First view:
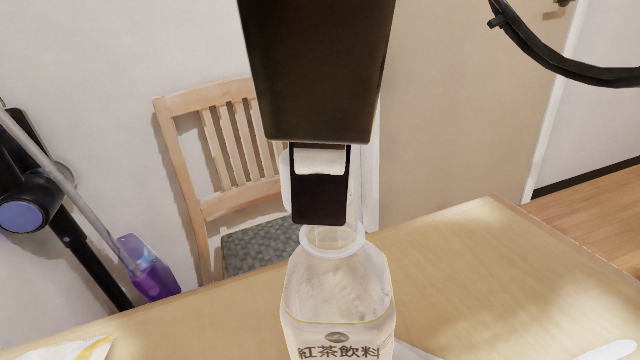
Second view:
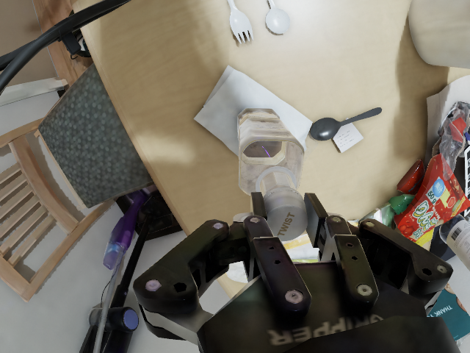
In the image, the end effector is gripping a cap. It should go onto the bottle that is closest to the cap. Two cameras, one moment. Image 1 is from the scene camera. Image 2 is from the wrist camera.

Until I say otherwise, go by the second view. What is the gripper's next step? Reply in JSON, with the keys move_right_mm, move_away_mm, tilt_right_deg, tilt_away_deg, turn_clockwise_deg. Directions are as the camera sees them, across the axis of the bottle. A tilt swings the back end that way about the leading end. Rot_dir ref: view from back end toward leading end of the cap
{"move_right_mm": 0.1, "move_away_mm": -4.9, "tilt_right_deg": 1, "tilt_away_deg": 0, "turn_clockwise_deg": 0}
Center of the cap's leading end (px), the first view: (318, 196)
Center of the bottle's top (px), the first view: (328, 198)
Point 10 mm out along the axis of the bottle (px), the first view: (327, 179)
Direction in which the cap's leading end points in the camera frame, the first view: [0.10, 0.87, 0.49]
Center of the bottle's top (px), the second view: (279, 199)
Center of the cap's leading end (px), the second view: (281, 206)
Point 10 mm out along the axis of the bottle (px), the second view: (282, 206)
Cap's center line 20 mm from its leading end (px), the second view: (285, 223)
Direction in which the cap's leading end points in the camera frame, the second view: [0.03, -0.44, 0.90]
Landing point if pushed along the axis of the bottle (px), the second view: (281, 204)
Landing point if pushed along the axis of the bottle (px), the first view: (318, 200)
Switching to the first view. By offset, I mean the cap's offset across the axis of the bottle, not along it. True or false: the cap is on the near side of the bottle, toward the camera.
True
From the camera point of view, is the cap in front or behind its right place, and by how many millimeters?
In front, 1 mm
